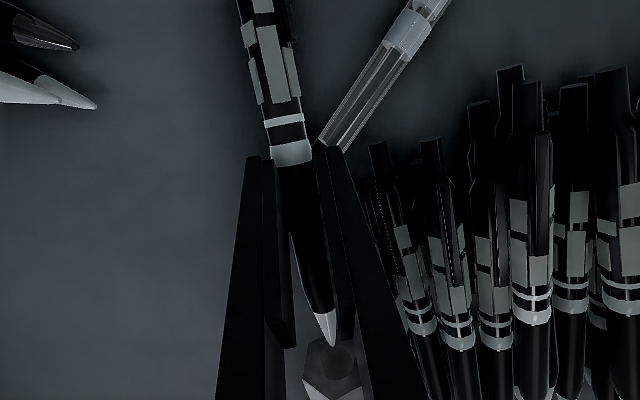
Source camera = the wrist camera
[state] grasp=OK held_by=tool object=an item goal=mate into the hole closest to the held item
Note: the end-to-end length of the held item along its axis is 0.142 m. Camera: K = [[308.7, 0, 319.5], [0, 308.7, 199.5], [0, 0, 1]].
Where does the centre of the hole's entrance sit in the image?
[335, 361]

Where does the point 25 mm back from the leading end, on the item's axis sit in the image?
[318, 278]

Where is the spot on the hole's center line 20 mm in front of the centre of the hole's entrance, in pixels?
[325, 325]

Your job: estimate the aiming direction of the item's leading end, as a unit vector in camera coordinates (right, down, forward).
[0.19, 0.95, 0.23]

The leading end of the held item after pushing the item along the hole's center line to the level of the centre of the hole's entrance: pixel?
[333, 348]

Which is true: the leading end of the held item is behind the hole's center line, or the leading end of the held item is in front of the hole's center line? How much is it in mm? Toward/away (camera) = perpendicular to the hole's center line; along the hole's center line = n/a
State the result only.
4.6 mm behind

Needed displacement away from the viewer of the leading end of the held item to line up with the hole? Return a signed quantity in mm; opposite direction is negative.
-4.6

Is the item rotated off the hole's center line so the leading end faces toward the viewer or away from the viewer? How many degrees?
20° toward

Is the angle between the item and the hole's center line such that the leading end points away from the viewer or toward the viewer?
toward

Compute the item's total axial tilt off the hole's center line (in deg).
20
